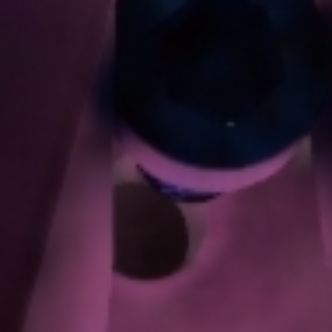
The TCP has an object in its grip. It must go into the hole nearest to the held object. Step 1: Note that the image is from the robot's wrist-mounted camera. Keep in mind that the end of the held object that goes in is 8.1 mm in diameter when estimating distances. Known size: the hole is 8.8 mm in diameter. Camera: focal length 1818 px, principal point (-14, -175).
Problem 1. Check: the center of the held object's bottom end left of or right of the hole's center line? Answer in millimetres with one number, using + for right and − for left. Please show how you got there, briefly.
Leading end at (189, 144), hole at (145, 216)
Gap along the axis ≈ 9.3 mm
Pushed straight in, it lands at (177, 164)
Its miss has a component of 34.2 px right
Scale that way ≈ 13.52 px/mm
Offset = 34.2 / 13.52 = 2.5 mm
Answer: 2.5
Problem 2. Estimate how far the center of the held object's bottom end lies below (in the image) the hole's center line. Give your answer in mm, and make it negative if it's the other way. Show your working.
Leading end at (189, 144), hole at (145, 216)
Gap along the axis ≈ 9.3 mm
Pushed straight in, it lands at (177, 164)
Its miss has a component of 52.3 px up in the image
Scale that way ≈ 13.66 px/mm
Offset = 52.3 / 13.66 = 3.8 mm
Answer: -3.8
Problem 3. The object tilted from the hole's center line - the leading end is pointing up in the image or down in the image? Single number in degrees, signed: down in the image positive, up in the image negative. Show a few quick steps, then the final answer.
Leading end at (189, 144)
20 mm back along its center line: (207, 84)
If it were straight, that would be at (220, 89)
The difference has a component of 4.7 px up in the image
At about 16.78 px/mm, that's 4.7 / 16.78 = 0.3 mm
Its upper end leans asin(0.3 / 20) = 1° that way, so its leading end points down in the image
Answer: 1
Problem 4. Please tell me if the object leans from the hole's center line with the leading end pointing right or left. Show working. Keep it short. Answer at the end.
Leading end at (189, 144)
20 mm back along its center line: (207, 84)
If it were straight, that would be at (220, 89)
The difference has a component of 12.4 px left
At about 16.92 px/mm, that's 12.4 / 16.92 = 0.7 mm
Its upper end leans asin(0.7 / 20) = 2° that way, so its leading end points right
Answer: right
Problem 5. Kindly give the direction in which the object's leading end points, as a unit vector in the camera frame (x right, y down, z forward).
[0.05, 0.34, 0.94]
